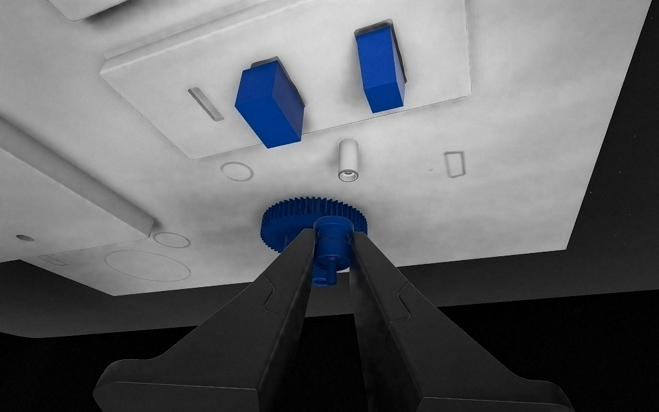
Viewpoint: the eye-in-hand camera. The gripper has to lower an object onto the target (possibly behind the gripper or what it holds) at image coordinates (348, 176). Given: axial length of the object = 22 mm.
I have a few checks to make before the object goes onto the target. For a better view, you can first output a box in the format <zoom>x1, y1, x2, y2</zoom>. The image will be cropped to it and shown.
<zoom>230, 100, 460, 330</zoom>
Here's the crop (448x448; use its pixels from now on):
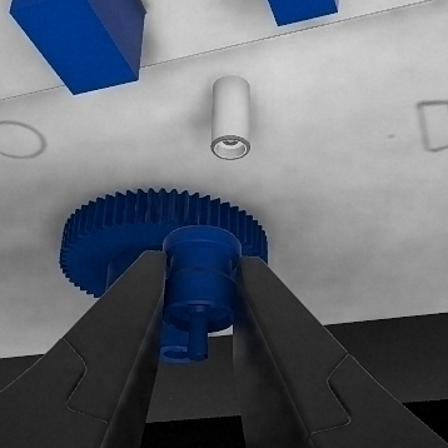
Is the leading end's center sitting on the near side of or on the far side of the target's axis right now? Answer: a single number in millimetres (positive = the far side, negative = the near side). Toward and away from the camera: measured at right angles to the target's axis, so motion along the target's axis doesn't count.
-7
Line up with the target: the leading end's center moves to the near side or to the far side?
far side
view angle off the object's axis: 60°
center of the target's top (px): (230, 149)
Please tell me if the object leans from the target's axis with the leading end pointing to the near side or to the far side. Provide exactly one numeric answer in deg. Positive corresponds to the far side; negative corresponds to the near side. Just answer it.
1
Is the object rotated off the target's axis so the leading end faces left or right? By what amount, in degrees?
0°
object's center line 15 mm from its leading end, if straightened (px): (199, 319)
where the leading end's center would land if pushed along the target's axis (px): (206, 129)
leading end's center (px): (202, 244)
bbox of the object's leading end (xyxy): [163, 223, 241, 262]
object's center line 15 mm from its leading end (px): (198, 318)
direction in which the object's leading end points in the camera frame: [0.04, -0.84, 0.54]
